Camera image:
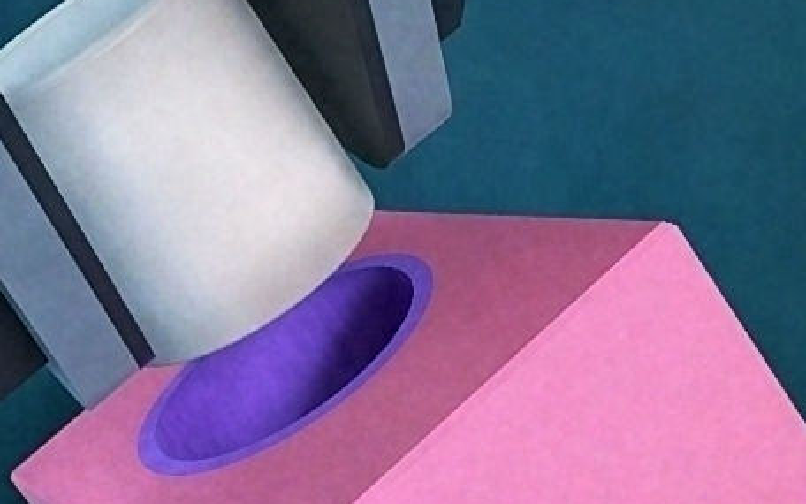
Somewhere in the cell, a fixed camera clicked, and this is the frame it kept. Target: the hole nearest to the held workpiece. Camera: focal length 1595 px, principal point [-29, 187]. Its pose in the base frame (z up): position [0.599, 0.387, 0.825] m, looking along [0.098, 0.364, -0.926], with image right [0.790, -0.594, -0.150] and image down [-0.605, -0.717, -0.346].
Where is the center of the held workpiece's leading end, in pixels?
[243, 272]
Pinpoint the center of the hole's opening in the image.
[279, 360]
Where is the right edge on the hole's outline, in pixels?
[406, 273]
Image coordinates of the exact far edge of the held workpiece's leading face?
[214, 233]
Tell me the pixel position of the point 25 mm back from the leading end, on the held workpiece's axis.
[79, 32]
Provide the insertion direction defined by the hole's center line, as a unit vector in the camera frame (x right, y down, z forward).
[0.59, 0.79, 0.17]
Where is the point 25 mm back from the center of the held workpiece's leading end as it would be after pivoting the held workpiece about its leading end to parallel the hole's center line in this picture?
[73, 34]
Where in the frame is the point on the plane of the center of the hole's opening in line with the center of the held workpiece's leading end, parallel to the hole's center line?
[294, 345]
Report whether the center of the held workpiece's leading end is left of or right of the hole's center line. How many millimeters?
right, 1.8 mm
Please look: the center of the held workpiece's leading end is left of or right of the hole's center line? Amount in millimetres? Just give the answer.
right, 1.8 mm
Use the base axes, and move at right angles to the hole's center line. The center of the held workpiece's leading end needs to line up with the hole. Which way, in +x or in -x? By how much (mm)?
-x, 1.9 mm
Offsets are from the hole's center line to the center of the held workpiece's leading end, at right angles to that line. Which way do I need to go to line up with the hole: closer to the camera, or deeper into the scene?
Closer to the camera.
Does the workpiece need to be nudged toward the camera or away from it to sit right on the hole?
Toward it
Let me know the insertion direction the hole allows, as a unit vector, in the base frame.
[0.00, -0.86, -0.52]
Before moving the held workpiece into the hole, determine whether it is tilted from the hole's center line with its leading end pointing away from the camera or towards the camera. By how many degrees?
away, 3 deg
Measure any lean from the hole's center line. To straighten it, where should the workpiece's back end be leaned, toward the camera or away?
It should be leaned away from the camera.
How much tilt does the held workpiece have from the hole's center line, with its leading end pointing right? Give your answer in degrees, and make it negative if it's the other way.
-1
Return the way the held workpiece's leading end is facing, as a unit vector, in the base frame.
[-0.01, -0.83, -0.56]
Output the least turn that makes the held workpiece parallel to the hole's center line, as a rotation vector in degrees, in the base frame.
[-3, 0, 0]
